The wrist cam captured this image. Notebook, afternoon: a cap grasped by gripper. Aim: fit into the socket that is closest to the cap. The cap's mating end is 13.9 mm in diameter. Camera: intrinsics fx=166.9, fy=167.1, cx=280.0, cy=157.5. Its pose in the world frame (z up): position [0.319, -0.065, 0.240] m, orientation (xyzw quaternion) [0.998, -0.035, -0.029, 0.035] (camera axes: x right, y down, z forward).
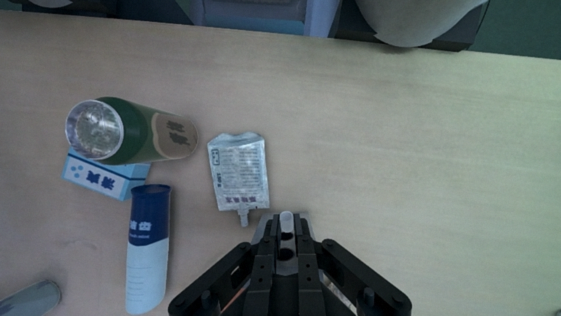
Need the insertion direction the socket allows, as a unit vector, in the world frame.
[0.00, -1.00, 0.00]

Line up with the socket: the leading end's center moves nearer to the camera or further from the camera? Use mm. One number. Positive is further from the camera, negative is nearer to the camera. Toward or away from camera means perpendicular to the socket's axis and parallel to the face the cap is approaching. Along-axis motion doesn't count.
8.7

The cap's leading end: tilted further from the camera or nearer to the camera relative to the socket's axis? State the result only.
Further

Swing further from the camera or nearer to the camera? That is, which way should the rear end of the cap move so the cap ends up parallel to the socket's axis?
Further

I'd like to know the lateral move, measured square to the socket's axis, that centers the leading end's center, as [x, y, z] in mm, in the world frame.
[-3.3, 0.0, -8.5]

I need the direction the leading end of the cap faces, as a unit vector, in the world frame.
[0.00, -0.92, -0.40]

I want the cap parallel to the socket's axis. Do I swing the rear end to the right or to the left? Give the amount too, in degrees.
Right, 1.1°
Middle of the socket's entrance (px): [285, 235]
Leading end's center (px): [287, 227]
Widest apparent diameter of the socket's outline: 16 px
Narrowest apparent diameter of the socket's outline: 8 px
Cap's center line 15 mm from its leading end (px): [286, 217]
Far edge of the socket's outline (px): [285, 231]
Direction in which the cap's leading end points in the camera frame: [0.08, 0.88, 0.46]
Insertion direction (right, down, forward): [0.07, 1.00, 0.07]
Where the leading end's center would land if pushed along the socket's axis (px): [288, 240]
